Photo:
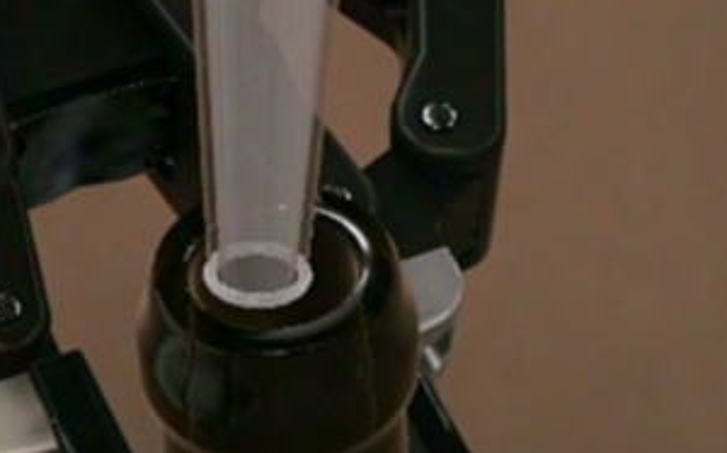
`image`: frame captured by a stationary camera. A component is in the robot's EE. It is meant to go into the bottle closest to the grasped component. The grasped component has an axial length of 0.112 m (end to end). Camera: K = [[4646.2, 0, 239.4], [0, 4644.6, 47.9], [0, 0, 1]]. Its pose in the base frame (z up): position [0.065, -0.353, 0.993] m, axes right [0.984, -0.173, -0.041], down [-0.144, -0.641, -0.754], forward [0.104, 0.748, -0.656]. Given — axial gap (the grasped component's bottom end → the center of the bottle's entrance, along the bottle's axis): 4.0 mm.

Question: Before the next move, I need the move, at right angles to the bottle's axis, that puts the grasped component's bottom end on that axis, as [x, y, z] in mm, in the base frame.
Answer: [2.8, 6.2, 0.0]

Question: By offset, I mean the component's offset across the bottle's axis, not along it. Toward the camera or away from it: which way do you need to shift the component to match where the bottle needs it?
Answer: Away

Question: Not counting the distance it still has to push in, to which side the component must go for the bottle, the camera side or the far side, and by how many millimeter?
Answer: To the far side, 6.5 mm.

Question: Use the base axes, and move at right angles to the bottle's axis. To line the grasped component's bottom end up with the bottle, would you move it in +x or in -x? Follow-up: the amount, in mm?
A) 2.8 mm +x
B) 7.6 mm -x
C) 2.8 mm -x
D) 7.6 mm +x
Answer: A

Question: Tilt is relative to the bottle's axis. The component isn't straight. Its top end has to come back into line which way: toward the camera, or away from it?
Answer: toward

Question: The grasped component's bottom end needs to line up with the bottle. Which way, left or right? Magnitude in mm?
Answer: Right, 1.9 mm

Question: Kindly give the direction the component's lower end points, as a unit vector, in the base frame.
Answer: [-0.09, -0.17, -0.98]

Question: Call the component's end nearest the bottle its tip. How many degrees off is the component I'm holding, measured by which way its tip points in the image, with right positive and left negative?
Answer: -4°

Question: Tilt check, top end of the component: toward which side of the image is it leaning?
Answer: Right

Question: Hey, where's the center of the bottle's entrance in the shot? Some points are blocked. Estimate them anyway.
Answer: [273, 265]

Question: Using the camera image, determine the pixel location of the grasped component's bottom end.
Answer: [257, 280]

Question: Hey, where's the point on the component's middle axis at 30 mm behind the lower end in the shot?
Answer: [263, 52]

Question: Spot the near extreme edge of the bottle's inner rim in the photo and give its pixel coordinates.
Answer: [276, 326]

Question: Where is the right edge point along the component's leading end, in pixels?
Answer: [312, 280]

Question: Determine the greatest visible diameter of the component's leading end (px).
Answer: 109 px

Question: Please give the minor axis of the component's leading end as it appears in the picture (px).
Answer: 60 px

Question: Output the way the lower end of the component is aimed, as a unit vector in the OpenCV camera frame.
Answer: [-0.02, 0.86, 0.51]

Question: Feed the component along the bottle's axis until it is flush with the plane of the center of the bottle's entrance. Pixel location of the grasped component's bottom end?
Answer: [258, 305]
